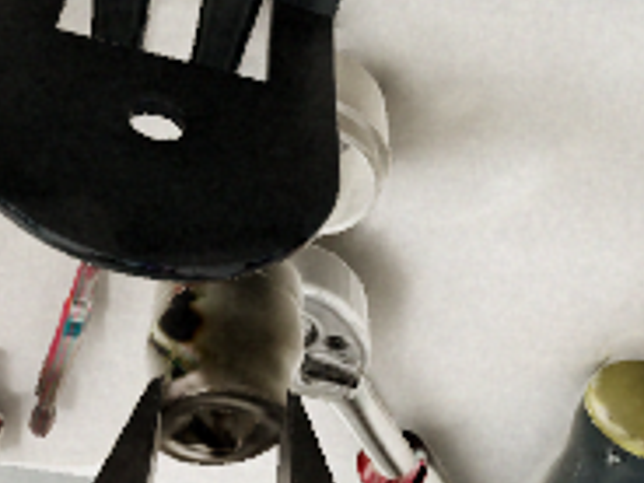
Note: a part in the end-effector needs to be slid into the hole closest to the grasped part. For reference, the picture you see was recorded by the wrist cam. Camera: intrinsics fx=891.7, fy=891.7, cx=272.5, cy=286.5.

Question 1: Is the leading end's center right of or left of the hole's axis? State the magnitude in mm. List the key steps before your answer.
Leading end at (228, 292), hole at (307, 183)
Gap along the axis ≈ 29.1 mm
Pushed straight in, it lands at (241, 150)
Its miss has a component of 67.4 px left
Scale that way ≈ 6.38 px/mm
Offset = 67.4 / 6.38 = 10.6 mm
Final answer: 10.6 mm left

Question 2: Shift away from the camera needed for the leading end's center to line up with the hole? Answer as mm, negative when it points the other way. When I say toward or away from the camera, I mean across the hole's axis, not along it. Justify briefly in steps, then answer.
Leading end at (228, 292), hole at (307, 183)
Gap along the axis ≈ 29.1 mm
Pushed straight in, it lands at (241, 150)
Its miss has a component of 29.1 px toward the camera
Scale that way ≈ 4.88 px/mm
Offset = 29.1 / 4.88 = 6.0 mm
Final answer: 6.0

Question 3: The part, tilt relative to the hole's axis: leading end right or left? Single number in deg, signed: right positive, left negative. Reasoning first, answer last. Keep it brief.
Leading end at (228, 292)
20 mm back along its center line: (218, 418)
If it were straight, that would be at (216, 419)
The difference has a component of 2.0 px right
At about 8.51 px/mm, that's 2.0 / 8.51 = 0.2 mm
Its tail end leans asin(0.2 / 20) = 1° that way, so its leading end points left
Final answer: -1

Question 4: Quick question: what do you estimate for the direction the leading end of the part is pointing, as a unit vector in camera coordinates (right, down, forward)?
[0.02, -0.74, 0.67]

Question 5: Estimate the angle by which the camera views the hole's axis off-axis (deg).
42

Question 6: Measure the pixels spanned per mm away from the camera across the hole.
4.7

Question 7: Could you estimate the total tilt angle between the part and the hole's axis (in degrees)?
1
